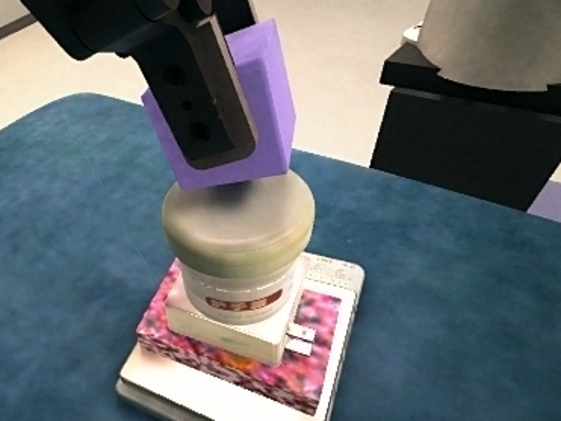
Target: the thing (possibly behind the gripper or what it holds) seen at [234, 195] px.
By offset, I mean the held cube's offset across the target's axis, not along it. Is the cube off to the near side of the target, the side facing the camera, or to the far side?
far
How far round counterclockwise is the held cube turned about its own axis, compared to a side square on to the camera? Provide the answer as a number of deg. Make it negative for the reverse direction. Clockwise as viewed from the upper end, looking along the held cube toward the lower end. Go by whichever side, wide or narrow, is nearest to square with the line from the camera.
-17
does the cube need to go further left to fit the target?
yes
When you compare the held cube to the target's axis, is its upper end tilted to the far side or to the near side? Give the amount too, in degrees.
Far side, 7°
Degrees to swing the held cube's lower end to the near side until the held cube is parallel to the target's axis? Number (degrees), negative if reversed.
-7
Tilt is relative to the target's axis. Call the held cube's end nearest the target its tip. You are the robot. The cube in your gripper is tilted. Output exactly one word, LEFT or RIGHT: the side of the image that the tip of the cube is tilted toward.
RIGHT
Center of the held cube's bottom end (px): (240, 154)
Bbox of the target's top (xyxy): [167, 155, 307, 244]
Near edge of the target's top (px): (235, 245)
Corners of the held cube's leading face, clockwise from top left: (204, 139), (297, 117), (288, 174), (180, 193)
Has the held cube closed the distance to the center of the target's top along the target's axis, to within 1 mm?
No
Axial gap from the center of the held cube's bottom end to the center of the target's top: 10.5 mm
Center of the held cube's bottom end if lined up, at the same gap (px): (233, 171)
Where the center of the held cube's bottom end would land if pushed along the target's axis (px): (240, 178)
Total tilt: 15°
